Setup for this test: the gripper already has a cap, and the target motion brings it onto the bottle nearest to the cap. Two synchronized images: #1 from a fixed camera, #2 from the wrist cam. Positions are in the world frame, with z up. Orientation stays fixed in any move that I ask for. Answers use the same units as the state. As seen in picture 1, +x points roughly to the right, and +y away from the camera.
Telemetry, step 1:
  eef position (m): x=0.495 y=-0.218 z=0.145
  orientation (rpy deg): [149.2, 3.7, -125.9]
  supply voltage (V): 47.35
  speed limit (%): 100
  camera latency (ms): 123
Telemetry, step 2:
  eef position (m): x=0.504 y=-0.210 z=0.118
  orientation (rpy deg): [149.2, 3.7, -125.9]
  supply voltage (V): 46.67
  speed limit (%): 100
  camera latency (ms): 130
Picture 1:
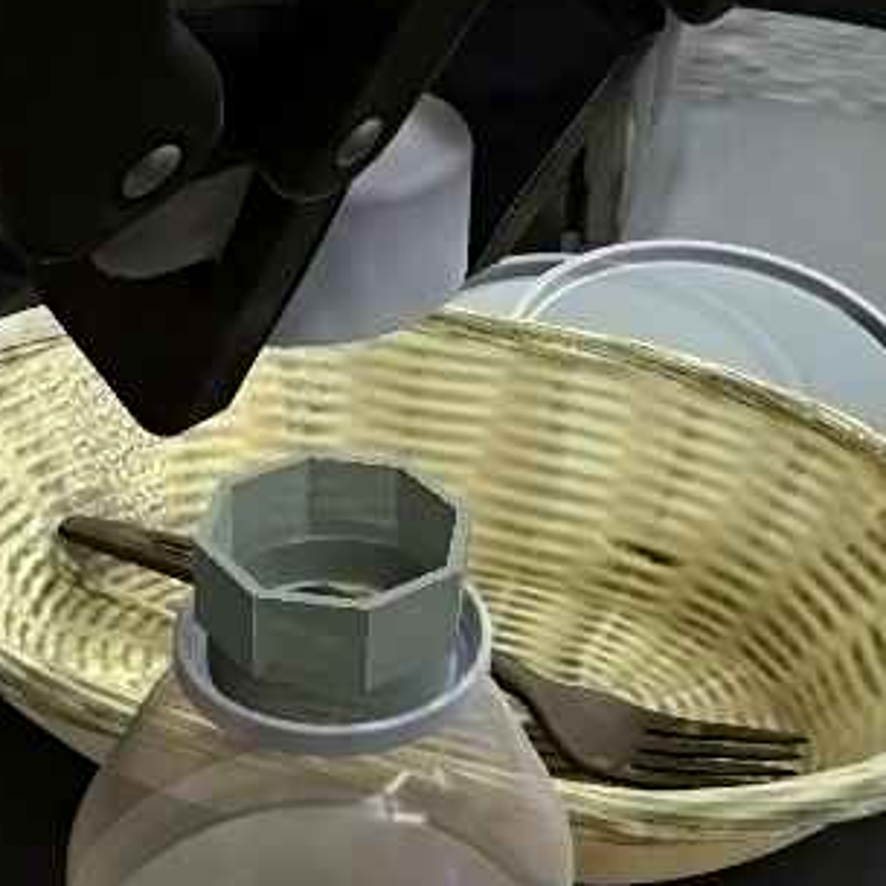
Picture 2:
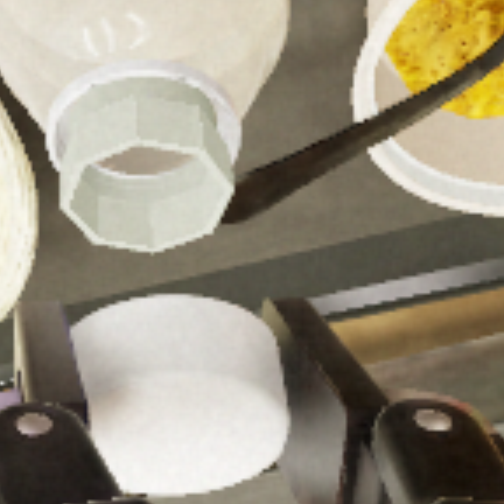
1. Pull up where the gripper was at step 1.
x=0.495 y=-0.218 z=0.145
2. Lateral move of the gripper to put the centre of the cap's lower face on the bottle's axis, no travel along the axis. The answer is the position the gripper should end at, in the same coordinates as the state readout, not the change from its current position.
x=0.509 y=-0.212 z=0.118
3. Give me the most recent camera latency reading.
130 ms
